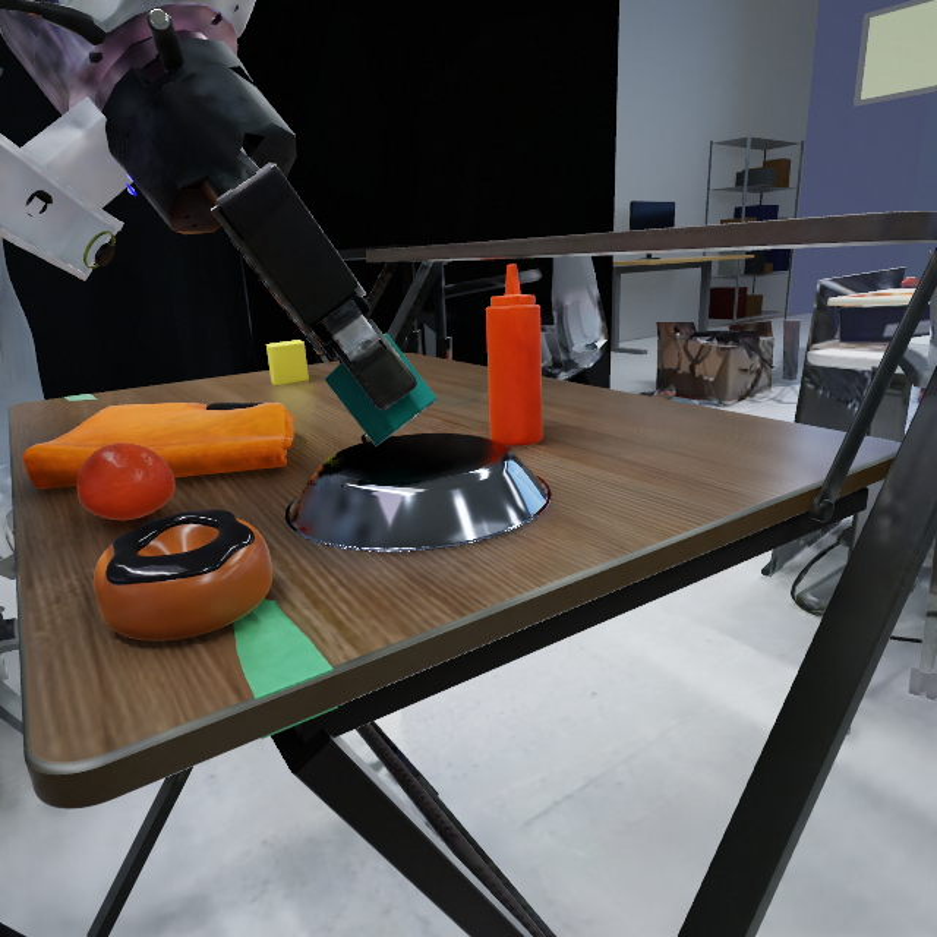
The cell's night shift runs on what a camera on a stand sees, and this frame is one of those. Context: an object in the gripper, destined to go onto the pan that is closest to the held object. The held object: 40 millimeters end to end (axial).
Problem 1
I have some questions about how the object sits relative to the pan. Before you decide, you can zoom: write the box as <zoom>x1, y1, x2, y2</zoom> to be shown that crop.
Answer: <zoom>260, 270, 580, 590</zoom>
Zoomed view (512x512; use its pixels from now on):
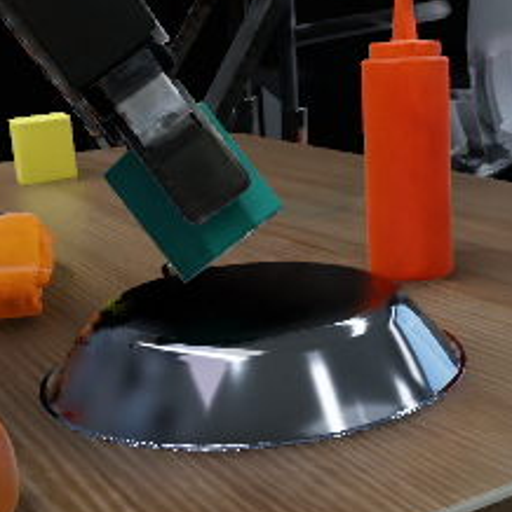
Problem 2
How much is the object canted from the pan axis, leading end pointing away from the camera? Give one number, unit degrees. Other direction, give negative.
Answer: -14
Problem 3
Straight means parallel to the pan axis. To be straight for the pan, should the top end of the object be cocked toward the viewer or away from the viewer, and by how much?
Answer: Toward the viewer, 14°
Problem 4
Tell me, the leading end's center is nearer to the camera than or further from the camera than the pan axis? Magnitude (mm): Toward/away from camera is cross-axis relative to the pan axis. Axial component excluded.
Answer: Hard to tell from this view: somewhere between 12.0 mm nearer and 0.0 mm. I'd look again from closer, or from another side.
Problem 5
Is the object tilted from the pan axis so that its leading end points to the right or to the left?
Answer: Right
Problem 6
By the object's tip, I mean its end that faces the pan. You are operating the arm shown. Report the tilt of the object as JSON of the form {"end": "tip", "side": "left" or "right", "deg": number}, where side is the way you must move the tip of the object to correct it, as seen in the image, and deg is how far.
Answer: {"end": "tip", "side": "left", "deg": 33}
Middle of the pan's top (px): (253, 294)
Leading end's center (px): (233, 245)
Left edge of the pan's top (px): (108, 305)
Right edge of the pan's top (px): (394, 284)
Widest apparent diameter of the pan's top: 287 px
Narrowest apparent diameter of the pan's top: 80 px
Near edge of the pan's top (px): (257, 339)
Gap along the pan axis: 17.8 mm
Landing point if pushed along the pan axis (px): (238, 300)
